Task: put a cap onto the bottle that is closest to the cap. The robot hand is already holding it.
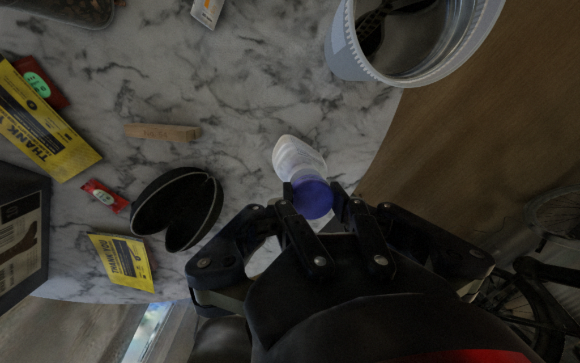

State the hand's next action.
Shift the cap 1.6 mm towards the camera. Then push it straight on.
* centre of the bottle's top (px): [306, 184]
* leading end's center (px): [309, 193]
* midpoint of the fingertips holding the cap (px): [309, 190]
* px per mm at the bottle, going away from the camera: 0.9
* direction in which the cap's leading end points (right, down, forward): [-0.06, -0.41, 0.91]
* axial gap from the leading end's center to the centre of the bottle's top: 18.0 mm
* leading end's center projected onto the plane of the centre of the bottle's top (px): [306, 185]
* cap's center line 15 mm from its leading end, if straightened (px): [312, 202]
